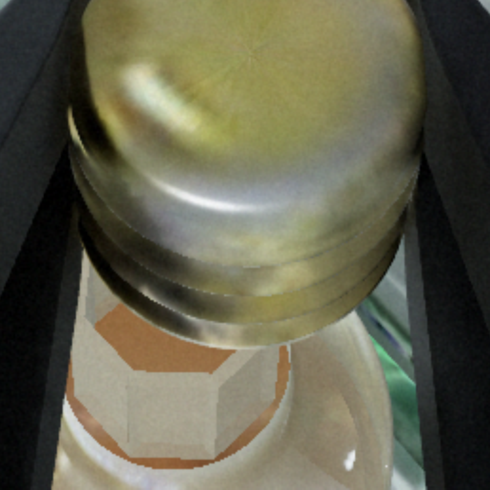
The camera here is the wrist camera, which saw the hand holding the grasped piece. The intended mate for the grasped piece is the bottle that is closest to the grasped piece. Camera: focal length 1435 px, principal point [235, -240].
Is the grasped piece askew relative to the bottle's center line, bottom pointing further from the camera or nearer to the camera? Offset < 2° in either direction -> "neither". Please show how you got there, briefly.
If it were straight, the grasped piece would be seen about 33° from end-on
It's seen about 29° from end-on
Its back end leans 33 - 29 = 4° nearer to the camera, so its bottom points further from the camera
=> further

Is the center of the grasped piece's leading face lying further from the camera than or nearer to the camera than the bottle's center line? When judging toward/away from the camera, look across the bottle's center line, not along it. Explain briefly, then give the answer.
Bottom at [240, 183], bottle at [176, 284]
Gap along the axis ≈ 26.7 mm
Pushed straight on, it lands at [229, 351]
Its miss has a component of 64.9 px nearer to the camera
Scale that way ≈ 10.26 px/mm
Offset = 64.9 / 10.26 = 6.3 mm
=> nearer

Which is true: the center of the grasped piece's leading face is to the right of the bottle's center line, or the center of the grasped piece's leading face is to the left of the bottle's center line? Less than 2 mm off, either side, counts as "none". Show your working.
Bottom at [240, 183], bottle at [176, 284]
Gap along the axis ≈ 26.7 mm
Pushed straight on, it lands at [229, 351]
Its miss has a component of 55.7 px to the right
Scale that way ≈ 10.86 px/mm
Offset = 55.7 / 10.86 = 5.1 mm
=> right

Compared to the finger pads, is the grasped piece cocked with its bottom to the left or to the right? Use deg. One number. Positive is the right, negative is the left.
-1
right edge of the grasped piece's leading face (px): [407, 188]
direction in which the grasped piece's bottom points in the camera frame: [-0.02, 0.71, 0.70]
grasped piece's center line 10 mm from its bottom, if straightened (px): [245, 106]
